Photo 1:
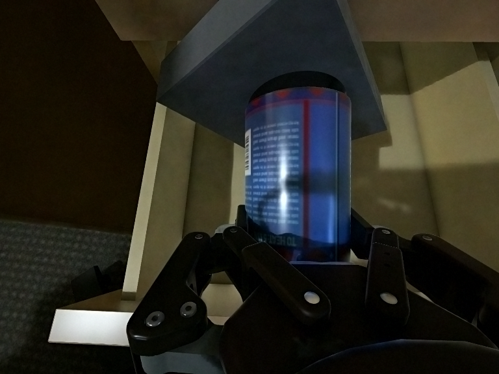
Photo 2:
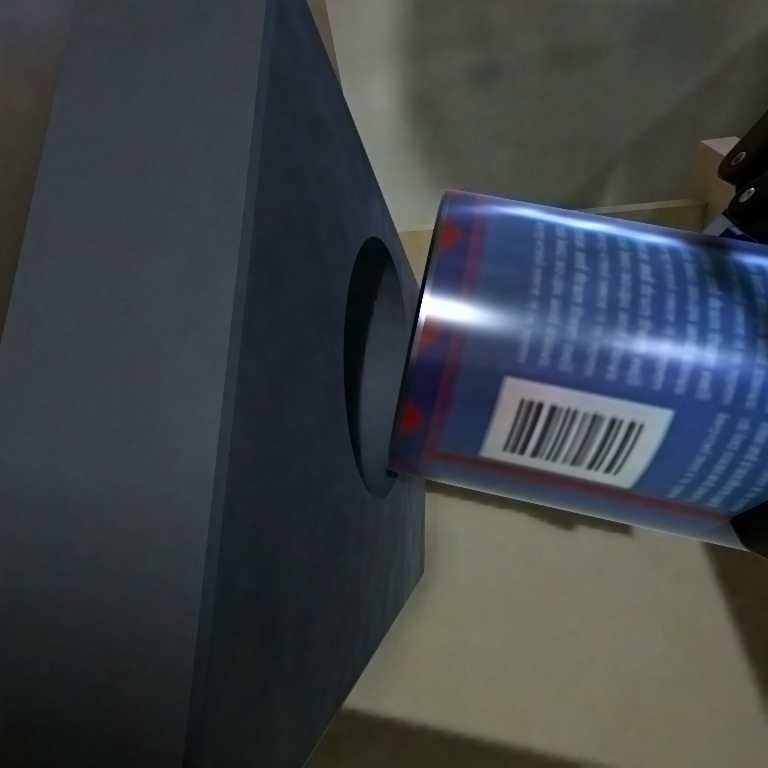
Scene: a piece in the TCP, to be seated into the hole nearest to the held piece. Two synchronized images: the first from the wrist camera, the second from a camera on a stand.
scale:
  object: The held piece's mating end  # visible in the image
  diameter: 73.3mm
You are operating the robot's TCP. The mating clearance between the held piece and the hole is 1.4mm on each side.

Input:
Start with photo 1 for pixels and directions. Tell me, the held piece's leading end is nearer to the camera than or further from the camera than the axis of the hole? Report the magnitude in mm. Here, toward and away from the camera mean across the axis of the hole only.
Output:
13.7 mm nearer
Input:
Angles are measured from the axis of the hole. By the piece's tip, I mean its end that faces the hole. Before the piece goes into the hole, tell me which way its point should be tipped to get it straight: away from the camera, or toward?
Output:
Away
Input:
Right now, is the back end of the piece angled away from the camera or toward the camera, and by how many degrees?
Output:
Away from the camera, 16 degrees
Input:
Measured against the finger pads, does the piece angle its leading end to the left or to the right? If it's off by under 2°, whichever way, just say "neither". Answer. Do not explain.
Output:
neither
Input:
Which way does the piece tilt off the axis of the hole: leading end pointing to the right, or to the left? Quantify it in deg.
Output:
4° right
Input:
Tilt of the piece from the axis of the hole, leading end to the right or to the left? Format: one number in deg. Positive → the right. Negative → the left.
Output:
4
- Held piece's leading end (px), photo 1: (295, 109)
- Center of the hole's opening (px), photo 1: (294, 108)
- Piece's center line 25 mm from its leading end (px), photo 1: (295, 143)
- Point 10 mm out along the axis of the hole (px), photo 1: (295, 119)
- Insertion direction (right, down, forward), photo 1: [0.00, -0.96, 0.28]
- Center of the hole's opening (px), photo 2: (386, 369)
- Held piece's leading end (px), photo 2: (414, 335)
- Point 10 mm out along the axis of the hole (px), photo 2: (418, 368)
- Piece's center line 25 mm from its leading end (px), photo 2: (505, 353)
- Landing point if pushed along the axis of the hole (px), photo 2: (376, 336)
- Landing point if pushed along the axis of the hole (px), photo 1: (294, 97)
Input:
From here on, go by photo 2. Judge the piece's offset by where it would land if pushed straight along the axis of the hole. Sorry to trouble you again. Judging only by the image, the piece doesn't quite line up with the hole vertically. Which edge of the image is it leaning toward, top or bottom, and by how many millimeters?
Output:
Top, 9.4 mm
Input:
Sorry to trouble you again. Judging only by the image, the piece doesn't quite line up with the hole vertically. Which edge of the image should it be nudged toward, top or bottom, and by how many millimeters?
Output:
Bottom, 9.4 mm
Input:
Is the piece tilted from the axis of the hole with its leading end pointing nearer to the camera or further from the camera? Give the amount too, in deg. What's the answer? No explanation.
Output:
9° nearer
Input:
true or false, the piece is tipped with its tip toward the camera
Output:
true
